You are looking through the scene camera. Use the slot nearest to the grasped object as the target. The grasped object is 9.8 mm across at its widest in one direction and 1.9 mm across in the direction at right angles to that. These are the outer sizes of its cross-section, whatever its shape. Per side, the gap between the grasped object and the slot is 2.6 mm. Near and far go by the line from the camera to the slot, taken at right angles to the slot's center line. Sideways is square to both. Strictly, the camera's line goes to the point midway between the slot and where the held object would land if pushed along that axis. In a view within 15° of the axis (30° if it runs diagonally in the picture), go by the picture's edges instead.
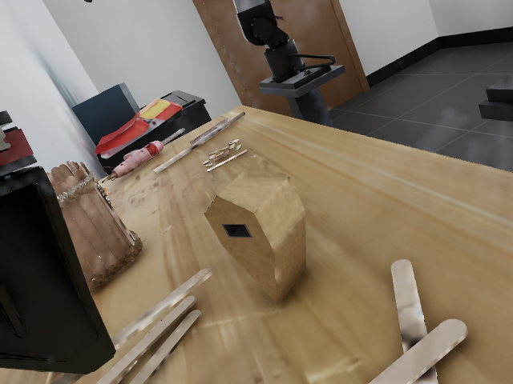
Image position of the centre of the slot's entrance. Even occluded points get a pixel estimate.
(236, 230)
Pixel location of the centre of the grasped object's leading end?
(211, 268)
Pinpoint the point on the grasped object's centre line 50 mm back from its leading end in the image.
(122, 337)
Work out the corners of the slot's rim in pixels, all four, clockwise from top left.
(223, 224), (244, 224), (250, 236), (229, 236)
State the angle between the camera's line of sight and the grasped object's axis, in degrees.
65°
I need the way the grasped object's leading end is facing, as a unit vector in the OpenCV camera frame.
[0.66, -0.45, 0.60]
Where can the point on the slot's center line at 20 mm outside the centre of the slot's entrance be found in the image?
(210, 257)
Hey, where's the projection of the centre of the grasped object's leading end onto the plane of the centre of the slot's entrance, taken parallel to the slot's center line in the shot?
(233, 245)
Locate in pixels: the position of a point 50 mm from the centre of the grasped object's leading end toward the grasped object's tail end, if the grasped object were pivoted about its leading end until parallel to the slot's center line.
(134, 350)
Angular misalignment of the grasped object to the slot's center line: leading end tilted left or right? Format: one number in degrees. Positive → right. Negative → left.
8
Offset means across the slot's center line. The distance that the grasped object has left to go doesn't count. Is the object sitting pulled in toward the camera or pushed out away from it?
Pushed out away from the camera, 12.4 mm.
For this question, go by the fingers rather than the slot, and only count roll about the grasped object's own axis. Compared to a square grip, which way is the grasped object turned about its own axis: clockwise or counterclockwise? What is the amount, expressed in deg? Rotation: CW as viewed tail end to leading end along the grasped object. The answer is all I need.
Counterclockwise, 8°
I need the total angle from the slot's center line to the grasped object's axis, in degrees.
8°
